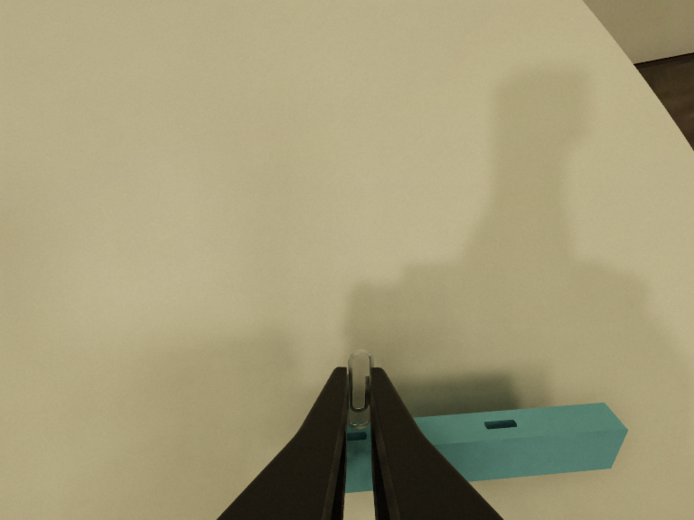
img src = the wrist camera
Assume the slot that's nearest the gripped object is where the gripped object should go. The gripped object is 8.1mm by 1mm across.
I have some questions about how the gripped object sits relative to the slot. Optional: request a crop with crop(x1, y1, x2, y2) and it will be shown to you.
crop(320, 340, 440, 460)
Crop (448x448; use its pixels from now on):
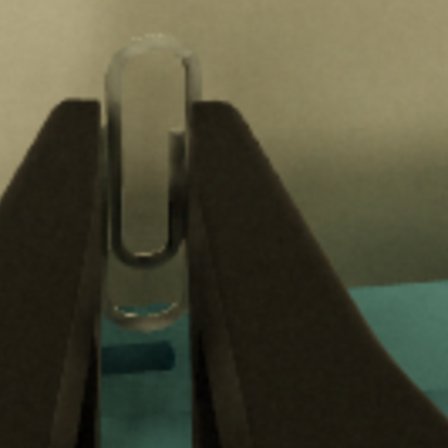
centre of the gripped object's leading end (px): [146, 329]
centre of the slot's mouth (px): [113, 359]
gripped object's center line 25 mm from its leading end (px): [145, 82]
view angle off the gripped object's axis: 40°
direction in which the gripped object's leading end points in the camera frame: [0.01, 0.89, 0.45]
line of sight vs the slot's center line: 39°
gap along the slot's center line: 0.8 mm
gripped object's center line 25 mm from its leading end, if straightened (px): [146, 85]
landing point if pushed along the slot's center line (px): [146, 336]
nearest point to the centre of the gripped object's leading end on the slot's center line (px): [113, 352]

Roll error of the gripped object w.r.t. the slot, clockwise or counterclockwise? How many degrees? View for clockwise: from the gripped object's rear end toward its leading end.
clockwise, 1°

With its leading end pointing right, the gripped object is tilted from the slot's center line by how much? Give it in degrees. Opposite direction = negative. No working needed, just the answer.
0

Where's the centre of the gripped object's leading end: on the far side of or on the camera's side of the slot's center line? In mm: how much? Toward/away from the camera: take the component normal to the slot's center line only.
far side, 2.2 mm

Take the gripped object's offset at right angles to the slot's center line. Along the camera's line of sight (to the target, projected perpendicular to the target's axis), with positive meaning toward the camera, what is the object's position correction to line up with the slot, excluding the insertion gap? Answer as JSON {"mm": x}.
{"mm": 2.2}
